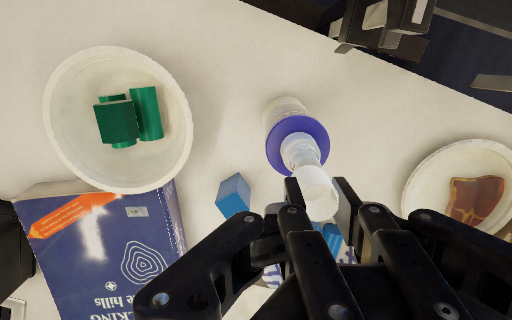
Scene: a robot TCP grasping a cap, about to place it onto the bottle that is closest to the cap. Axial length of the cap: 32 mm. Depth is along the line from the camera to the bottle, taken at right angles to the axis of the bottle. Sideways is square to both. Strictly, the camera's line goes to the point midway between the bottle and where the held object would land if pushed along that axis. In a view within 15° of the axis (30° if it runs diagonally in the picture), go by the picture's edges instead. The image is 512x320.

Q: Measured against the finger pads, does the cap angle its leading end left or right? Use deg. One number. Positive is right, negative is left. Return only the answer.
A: 0
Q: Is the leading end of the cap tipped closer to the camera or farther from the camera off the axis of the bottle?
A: farther
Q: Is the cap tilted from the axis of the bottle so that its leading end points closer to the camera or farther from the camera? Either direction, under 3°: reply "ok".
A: farther
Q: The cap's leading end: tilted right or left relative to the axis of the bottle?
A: left
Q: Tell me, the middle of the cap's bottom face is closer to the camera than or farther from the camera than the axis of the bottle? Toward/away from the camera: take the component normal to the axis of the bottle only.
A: farther
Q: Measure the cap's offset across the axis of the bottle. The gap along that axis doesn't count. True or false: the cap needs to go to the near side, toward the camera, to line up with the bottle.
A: True
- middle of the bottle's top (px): [308, 171]
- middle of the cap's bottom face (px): [308, 184]
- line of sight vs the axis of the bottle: 23°
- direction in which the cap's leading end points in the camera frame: [0.00, -0.23, 0.97]
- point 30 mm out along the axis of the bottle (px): [317, 192]
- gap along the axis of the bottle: 2.0 mm
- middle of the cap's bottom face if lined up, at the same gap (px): [309, 172]
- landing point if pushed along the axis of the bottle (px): [308, 182]
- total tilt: 5°
